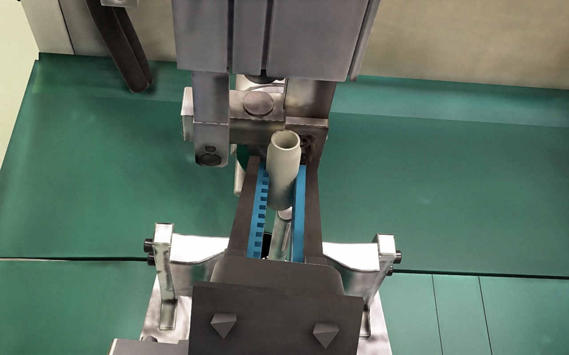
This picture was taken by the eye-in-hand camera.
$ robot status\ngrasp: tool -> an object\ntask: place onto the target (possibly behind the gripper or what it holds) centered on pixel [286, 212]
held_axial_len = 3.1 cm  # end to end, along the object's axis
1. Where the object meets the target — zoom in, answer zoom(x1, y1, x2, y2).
zoom(210, 130, 330, 250)
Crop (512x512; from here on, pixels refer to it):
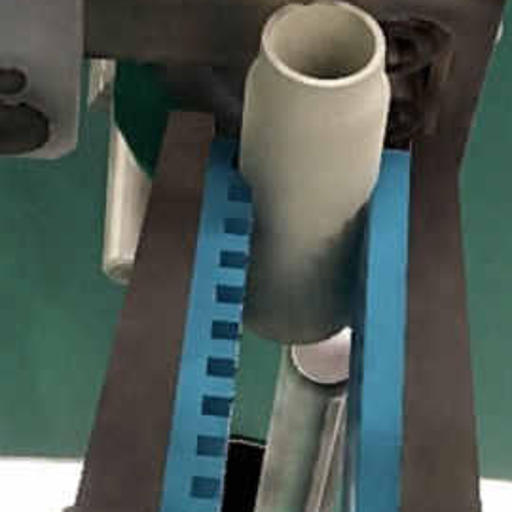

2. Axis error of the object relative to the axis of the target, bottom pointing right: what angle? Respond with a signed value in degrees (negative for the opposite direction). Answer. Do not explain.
2

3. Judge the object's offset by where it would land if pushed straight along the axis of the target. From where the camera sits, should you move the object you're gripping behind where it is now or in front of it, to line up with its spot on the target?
In front

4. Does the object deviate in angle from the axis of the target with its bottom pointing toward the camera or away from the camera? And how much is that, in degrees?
toward, 9°

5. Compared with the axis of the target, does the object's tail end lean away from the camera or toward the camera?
away

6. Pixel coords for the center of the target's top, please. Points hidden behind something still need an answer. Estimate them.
(327, 350)

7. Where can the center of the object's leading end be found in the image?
(293, 297)

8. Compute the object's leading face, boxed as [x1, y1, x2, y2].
[227, 247, 358, 349]

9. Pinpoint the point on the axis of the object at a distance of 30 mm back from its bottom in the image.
(323, 46)

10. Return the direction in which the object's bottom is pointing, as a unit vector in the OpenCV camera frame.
[-0.08, 0.65, 0.75]

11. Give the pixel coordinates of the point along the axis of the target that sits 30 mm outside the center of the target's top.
(367, 161)

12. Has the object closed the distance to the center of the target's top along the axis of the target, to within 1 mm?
no

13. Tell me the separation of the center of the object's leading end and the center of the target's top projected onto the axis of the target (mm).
6 mm

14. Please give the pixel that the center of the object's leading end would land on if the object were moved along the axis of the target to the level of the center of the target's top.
(287, 329)

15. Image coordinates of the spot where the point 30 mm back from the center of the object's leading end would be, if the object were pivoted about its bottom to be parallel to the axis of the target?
(329, 96)
